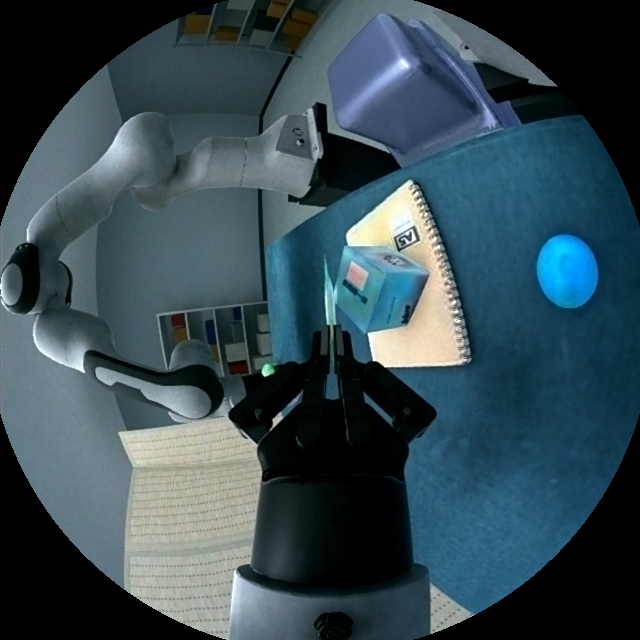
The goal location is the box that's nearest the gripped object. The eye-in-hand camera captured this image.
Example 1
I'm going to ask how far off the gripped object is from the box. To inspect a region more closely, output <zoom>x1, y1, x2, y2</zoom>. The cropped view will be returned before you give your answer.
<zoom>290, 220, 500, 430</zoom>
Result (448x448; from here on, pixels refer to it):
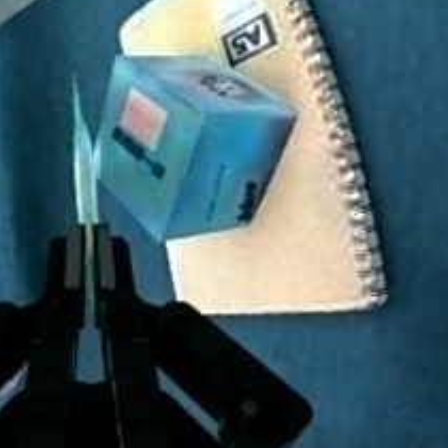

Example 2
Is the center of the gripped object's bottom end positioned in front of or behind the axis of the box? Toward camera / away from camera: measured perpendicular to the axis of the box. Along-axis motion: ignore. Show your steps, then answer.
Leading end at (94, 183), box at (137, 145)
Gap along the axis ≈ 29.7 mm
Pushed straight on, it lands at (145, 177)
Its miss has a component of 5.4 px toward the viewer
Scale that way ≈ 1.16 px/mm
Offset = 5.4 / 1.16 = 4.7 mm
Answer: In front

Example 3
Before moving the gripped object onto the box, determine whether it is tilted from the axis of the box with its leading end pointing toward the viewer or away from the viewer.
Toward

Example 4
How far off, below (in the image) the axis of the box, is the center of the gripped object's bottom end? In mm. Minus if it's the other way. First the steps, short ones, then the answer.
Leading end at (94, 183), box at (137, 145)
Gap along the axis ≈ 29.7 mm
Pushed straight on, it lands at (145, 177)
Its miss has a component of 32.5 px toward the bottom of the picture
Scale that way ≈ 1.98 px/mm
Offset = 32.5 / 1.98 = 16.4 mm
Answer: 16.4

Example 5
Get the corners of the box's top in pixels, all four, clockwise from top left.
(115, 52), (205, 111), (158, 248), (88, 170)

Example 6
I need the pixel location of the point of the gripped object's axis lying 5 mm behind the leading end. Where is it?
(84, 183)

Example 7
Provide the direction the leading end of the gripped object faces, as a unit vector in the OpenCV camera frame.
[1.00, -0.08, -0.03]

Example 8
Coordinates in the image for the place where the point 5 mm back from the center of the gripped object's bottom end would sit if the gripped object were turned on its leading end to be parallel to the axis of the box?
(85, 184)

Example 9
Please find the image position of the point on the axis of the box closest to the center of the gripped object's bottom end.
(86, 148)
